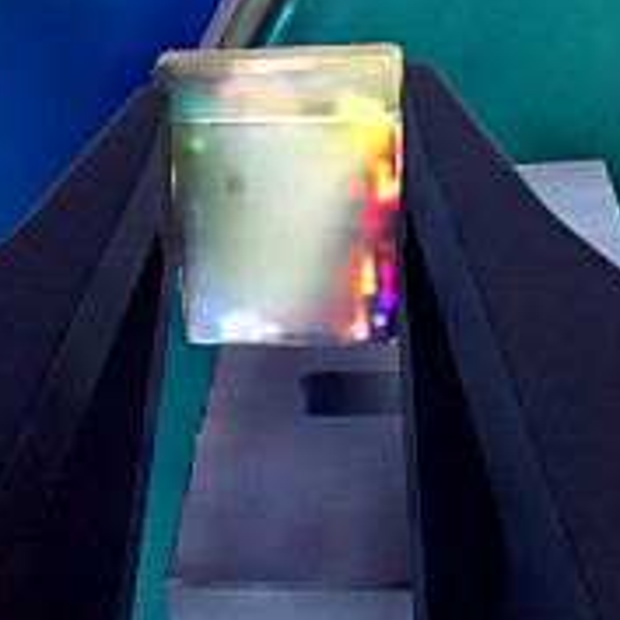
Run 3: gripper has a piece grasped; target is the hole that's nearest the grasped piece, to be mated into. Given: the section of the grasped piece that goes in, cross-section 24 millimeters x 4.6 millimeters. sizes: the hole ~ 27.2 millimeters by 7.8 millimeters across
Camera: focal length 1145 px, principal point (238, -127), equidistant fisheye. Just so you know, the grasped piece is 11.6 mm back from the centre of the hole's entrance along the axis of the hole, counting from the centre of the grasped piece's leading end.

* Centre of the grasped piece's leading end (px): (299, 335)
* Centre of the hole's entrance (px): (417, 391)
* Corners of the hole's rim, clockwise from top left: (302, 372), (532, 364), (538, 408), (297, 416)
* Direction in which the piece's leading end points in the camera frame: [0.08, 0.98, 0.21]
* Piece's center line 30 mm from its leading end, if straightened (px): (277, 92)
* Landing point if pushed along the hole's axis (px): (305, 412)
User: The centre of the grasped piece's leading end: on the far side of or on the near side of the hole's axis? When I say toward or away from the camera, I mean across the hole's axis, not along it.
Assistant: Near side
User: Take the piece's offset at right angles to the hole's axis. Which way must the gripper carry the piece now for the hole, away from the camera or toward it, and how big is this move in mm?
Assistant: Away from the camera, 2.5 mm.
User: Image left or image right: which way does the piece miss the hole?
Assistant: Image left
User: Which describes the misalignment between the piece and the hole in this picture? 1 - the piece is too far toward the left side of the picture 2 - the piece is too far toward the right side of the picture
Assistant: 1
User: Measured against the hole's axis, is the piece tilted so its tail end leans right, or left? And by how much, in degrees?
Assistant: 0 deg
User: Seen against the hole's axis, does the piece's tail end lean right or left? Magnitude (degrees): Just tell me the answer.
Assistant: 0 deg
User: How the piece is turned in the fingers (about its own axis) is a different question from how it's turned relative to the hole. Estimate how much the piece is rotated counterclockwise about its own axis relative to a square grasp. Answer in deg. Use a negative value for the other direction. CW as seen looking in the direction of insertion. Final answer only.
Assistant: -4
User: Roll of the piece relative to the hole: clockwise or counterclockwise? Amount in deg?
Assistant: 0 deg
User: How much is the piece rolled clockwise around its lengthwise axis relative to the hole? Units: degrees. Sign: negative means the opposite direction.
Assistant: 0
